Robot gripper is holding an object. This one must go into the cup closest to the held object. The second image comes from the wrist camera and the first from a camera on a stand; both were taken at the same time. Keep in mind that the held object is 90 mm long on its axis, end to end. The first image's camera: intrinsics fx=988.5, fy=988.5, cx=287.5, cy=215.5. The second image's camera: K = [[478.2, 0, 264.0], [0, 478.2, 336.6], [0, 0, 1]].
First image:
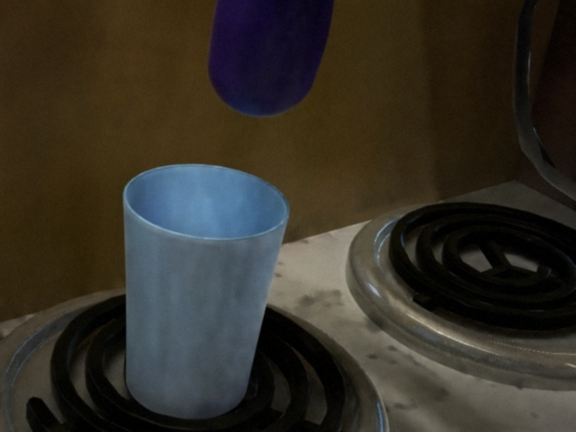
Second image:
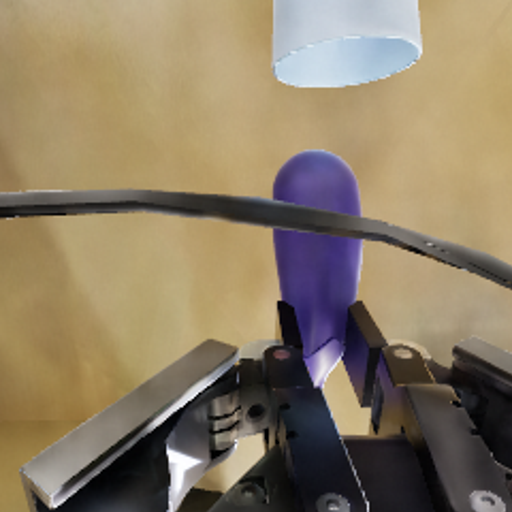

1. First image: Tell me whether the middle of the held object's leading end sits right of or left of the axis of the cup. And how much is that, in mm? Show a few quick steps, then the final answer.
Leading end at (252,112), cup at (207,199)
Gap along the axis ≈ 25.8 mm
Pushed straight in, it lands at (241,192)
Its miss has a component of 33.4 px right
Scale that way ≈ 3.4 px/mm
Offset = 33.4 / 3.4 = 9.8 mm
Answer: 9.8 mm right

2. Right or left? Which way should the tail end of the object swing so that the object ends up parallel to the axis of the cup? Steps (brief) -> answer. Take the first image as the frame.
Leading end at (252,112)
20 mm back along its center line: (264,47)
If it were straight, that would be at (260,45)
The difference has a component of 4.1 px right
At about 3.62 px/mm, that's 4.1 / 3.62 = 1.1 mm
Its tail end leans asin(1.1 / 20) = 3° that way, so its leading end points left
Answer: Left

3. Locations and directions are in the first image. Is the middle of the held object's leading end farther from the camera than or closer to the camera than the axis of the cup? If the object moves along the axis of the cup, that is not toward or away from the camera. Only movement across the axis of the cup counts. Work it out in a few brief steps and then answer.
The first image: leading end at (252,112), cup at (207,199)
The second image: leading end at (312,150), cup at (345,65)
Let g be the gap along the axis, d the offset away from the first image's camera, and s the offset to the right in the first image
s ≈ 9.8 mm
In the first image it looks 26.1 mm out along the axis: 0.9 g + 0.44 d - 0.01 s = 26.1
In the second image it looks -12.0 mm across the axis (right is positive): -0.68 d - 0.73 s = -12.0
Solving: g = 25.6 mm, d = 7.1 mm
Answer: Farther

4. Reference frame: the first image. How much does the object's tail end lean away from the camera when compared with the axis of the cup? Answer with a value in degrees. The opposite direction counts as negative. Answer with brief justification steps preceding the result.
Leading end at (252,112)
20 mm back along its center line: (264,47)
If it were straight, that would be at (260,45)
The difference has a component of 1.3 px closer to the camera
At about 1.09 px/mm, that's 1.3 / 1.09 = 1.2 mm
Its tail end leans asin(1.2 / 20) = 3° that way, so its leading end points farther from the camera
Answer: -3
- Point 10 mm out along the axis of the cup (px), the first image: (210,168)
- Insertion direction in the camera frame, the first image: [-0.14, 0.88, 0.45]
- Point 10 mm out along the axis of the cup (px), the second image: (346,97)
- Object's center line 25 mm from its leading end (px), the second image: (315,224)
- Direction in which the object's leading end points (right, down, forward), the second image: [-0.06, -0.99, -0.13]
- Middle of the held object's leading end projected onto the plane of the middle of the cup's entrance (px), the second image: (308,68)

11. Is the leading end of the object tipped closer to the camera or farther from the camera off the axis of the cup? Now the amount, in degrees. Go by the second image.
5° farther

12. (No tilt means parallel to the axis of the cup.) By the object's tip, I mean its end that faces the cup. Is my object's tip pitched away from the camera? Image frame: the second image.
Yes.
